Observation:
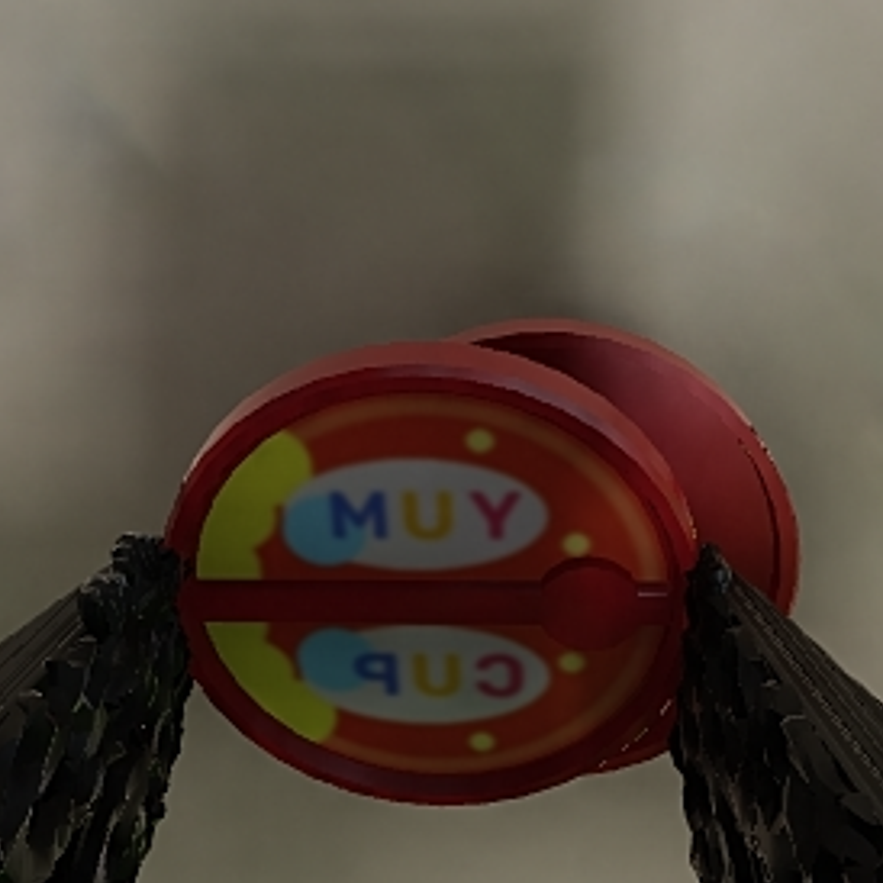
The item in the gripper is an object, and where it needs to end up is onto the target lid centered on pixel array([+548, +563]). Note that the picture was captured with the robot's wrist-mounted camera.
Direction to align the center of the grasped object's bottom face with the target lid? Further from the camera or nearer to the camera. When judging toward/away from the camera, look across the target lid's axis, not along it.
Further

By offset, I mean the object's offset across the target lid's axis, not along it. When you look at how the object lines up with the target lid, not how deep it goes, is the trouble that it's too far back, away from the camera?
No

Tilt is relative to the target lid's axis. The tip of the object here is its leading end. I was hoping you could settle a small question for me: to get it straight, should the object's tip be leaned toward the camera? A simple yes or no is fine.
No

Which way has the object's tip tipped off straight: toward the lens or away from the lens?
Toward the lens, by 8°.

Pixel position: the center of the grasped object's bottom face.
x=432, y=572

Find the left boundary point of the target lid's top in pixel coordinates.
x=304, y=551

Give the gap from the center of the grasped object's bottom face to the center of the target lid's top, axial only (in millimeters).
6.9 mm

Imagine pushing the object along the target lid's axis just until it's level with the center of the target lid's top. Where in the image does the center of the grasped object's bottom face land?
x=437, y=530
